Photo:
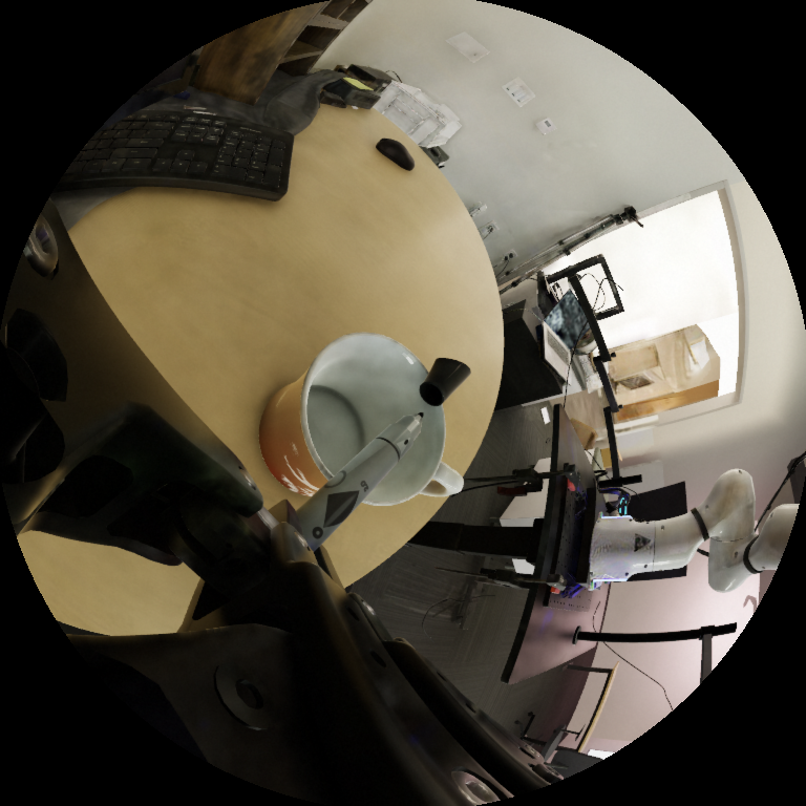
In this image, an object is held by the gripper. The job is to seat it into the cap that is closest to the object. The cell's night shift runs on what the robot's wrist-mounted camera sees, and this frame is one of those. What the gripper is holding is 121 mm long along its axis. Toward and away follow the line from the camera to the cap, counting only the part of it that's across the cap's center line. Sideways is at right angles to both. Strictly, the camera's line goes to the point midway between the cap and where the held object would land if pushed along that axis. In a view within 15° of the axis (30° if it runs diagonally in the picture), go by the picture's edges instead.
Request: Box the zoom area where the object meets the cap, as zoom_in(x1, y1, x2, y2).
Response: zoom_in(370, 350, 480, 460)
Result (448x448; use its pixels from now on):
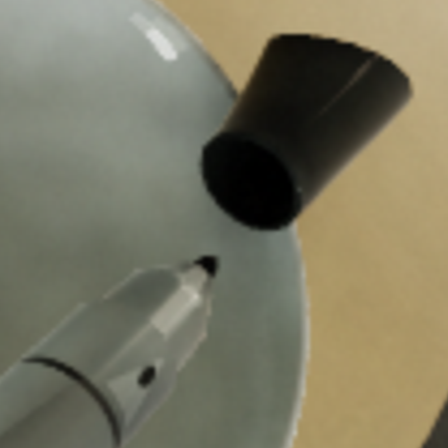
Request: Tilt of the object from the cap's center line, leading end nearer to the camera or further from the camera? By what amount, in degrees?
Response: 6° further
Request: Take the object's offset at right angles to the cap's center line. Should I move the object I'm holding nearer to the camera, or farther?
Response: I should move it nearer.
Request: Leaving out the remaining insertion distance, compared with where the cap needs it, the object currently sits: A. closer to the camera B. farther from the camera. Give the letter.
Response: B
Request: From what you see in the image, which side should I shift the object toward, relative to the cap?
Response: The left
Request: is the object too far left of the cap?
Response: no
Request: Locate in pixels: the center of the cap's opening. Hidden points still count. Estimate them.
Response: (249, 182)
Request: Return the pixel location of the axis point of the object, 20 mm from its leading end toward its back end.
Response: (139, 335)
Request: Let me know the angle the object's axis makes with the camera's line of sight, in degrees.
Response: 42
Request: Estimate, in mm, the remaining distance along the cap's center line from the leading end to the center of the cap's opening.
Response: 10.6 mm
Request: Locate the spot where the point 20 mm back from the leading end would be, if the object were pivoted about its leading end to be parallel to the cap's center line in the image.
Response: (132, 342)
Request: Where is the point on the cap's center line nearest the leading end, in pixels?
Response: (209, 222)
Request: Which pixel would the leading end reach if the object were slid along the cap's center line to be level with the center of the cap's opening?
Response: (257, 214)
